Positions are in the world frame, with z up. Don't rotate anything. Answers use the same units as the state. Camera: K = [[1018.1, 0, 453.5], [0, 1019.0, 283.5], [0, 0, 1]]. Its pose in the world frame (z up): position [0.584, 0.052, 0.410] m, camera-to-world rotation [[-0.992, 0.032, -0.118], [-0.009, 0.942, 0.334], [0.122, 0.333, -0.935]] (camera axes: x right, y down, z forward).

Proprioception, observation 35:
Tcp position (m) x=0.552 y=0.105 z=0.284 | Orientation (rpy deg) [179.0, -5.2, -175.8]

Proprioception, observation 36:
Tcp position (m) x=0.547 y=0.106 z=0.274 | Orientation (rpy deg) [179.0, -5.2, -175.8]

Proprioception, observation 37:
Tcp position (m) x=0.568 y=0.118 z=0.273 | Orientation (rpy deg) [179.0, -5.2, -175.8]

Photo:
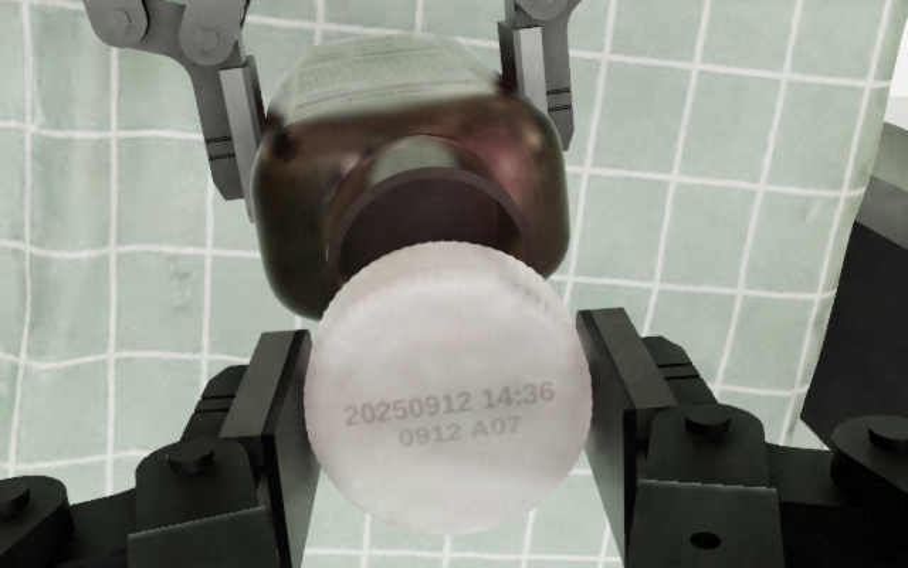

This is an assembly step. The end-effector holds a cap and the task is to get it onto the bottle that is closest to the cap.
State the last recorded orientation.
[179.0, -5.2, -175.8]

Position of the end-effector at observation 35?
x=0.552 y=0.105 z=0.284

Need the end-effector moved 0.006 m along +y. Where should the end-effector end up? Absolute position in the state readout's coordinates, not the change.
x=0.568 y=0.124 z=0.273

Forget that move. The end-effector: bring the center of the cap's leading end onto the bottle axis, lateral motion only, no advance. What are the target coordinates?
x=0.569 y=0.107 z=0.273
